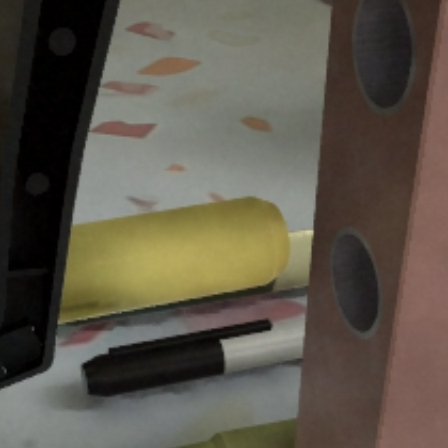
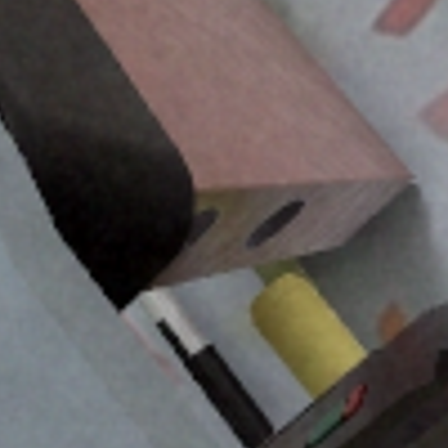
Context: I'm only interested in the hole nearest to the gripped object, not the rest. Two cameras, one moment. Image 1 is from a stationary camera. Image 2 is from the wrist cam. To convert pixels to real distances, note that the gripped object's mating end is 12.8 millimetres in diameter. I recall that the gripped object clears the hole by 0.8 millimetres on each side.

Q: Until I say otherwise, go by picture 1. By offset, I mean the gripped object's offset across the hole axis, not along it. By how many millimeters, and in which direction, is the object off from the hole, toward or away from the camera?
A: 2.2 mm away from the camera

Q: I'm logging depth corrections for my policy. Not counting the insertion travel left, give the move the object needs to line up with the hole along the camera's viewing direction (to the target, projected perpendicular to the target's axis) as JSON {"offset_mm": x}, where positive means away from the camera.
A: {"offset_mm": -2.2}

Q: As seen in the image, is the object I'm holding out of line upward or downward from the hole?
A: upward
